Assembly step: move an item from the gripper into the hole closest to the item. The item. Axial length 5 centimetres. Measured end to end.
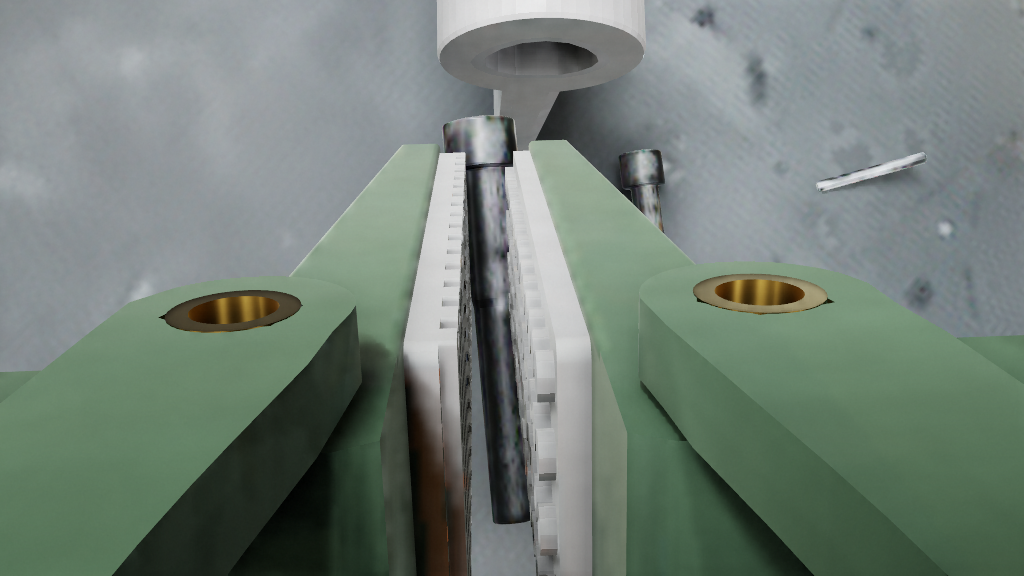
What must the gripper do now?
Swing the item's back end 4° to the left and 5° nearer to the camera, pivoting on its leading end. Move the item 8 mm to the right. Then push it straight in.
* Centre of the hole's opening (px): (541, 58)
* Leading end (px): (478, 120)
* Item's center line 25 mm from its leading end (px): (497, 318)
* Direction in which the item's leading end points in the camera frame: [-0.10, -0.99, 0.06]
